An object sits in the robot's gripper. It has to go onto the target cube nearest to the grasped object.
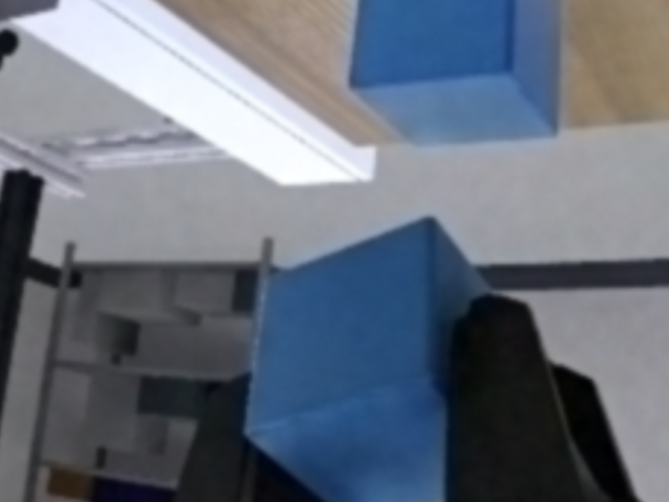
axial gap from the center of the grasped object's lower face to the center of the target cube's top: 0.0334 m

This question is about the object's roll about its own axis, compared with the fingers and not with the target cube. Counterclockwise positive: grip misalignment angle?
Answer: -3°
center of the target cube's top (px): (457, 114)

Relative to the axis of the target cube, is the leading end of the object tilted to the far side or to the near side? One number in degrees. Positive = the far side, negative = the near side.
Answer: 29

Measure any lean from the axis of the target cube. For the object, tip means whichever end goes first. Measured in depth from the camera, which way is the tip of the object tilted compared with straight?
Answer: Away from the camera
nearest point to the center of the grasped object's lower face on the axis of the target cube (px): (442, 311)

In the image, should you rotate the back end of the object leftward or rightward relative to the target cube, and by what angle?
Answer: Leftward, 4°

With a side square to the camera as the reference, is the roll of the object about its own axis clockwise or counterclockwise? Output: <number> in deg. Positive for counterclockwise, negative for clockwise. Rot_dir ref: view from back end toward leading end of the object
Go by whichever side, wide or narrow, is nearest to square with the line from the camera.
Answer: 30

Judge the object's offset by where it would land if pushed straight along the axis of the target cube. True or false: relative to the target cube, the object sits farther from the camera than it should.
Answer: False

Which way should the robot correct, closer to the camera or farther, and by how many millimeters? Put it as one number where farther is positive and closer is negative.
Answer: +3.5 mm

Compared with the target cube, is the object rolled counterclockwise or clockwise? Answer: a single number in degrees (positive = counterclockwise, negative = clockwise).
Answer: 7
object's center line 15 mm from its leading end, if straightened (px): (384, 399)
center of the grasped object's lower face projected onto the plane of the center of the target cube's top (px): (412, 103)
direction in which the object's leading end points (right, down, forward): [0.08, -0.65, 0.76]
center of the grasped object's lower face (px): (394, 303)
